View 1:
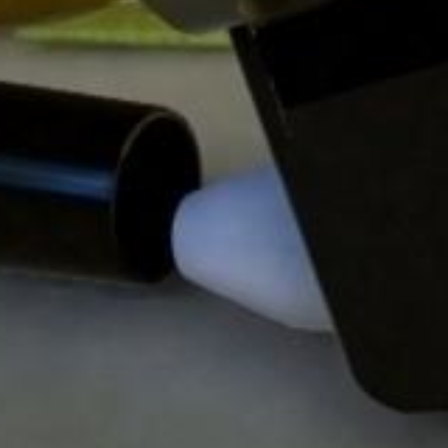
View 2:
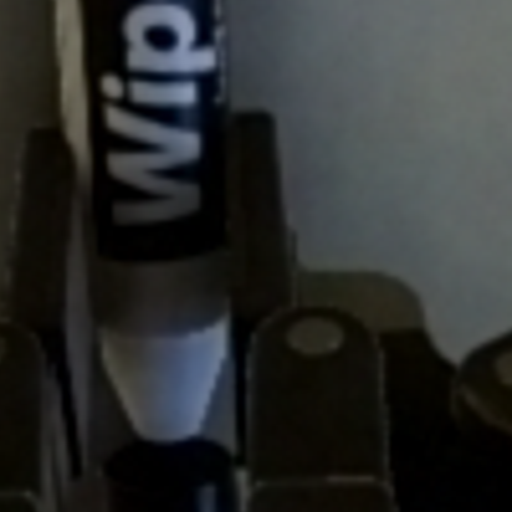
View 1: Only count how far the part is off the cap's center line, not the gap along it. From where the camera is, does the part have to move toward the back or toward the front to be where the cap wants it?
front
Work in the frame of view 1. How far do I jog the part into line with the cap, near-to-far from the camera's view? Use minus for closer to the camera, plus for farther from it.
-1 mm
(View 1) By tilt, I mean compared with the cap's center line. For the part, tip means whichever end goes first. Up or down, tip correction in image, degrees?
Up 6°
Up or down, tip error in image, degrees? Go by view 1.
Down 6°
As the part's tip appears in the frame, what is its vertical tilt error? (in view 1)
Tip tilted down
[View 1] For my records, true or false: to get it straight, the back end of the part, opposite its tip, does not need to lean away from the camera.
False
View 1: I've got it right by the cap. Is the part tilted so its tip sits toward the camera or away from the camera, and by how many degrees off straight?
Tip away from the camera, 4°
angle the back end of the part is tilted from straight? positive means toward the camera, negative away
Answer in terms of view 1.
+4°
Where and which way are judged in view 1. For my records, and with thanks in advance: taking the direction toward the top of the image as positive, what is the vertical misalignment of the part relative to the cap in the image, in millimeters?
-3 mm
